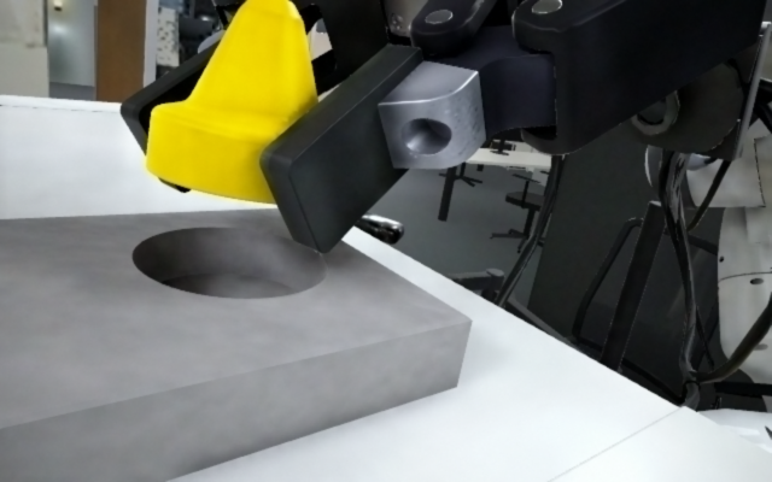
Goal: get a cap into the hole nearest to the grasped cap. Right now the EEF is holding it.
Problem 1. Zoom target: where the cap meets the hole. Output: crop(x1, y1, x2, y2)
crop(0, 0, 450, 450)
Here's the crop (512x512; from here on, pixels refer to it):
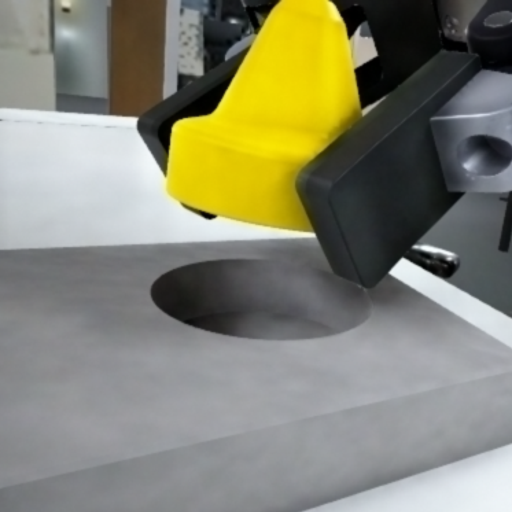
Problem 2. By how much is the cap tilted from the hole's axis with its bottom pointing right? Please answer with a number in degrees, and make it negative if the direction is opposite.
-3
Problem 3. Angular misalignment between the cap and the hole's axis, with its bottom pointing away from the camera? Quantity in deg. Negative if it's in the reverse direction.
-4
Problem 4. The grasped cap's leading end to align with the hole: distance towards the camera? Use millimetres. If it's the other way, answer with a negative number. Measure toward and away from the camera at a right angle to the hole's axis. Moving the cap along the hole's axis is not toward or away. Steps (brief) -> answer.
Bottom at (281, 206), hole at (266, 294)
Gap along the axis ≈ 17.4 mm
Pushed straight in, it lands at (272, 297)
Its miss has a component of 2.6 px towards the camera
Scale that way ≈ 1.97 px/mm
Offset = 2.6 / 1.97 = 1.3 mm
Answer: -1.3
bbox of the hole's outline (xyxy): [150, 259, 373, 340]
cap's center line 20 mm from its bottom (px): (298, 91)
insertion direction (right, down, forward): [-0.16, 0.94, 0.31]
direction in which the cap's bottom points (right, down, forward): [-0.20, 0.95, 0.24]
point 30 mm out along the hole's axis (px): (281, 132)
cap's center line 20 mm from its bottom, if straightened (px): (292, 91)
